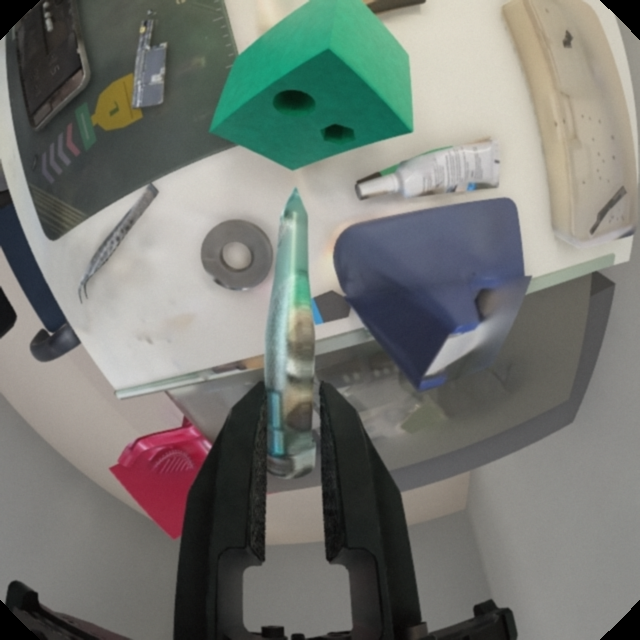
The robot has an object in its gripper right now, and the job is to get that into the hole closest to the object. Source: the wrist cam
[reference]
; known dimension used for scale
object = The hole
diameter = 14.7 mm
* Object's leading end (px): [295, 186]
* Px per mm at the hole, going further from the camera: 1.8
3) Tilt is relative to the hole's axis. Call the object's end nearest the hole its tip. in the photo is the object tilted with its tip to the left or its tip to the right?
left
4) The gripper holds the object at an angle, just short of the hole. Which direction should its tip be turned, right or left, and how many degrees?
Right, 5 degrees
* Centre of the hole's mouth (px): [294, 103]
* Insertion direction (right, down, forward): [0.10, -0.99, -0.01]
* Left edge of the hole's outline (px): [272, 101]
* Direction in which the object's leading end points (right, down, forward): [0.04, -0.99, -0.12]
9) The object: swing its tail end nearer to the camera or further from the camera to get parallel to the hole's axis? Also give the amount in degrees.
Nearer, 6°
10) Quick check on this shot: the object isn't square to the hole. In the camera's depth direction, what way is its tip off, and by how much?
Toward the camera, 6°
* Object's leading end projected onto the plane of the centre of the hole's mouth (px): [308, 105]
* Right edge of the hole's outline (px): [315, 107]
